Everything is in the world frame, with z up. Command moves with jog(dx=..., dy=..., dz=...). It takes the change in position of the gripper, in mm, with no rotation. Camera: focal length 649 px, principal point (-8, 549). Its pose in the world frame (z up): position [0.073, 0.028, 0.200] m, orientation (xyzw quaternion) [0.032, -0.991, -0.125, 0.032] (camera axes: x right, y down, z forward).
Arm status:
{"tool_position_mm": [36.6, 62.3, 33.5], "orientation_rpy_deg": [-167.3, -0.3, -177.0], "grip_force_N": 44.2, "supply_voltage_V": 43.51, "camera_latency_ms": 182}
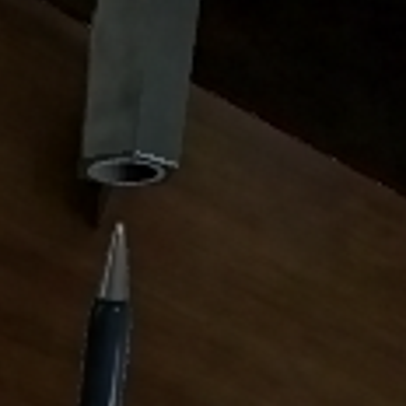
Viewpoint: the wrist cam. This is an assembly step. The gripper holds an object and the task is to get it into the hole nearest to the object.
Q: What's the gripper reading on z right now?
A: 33.5
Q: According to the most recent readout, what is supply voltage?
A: 43.51 V
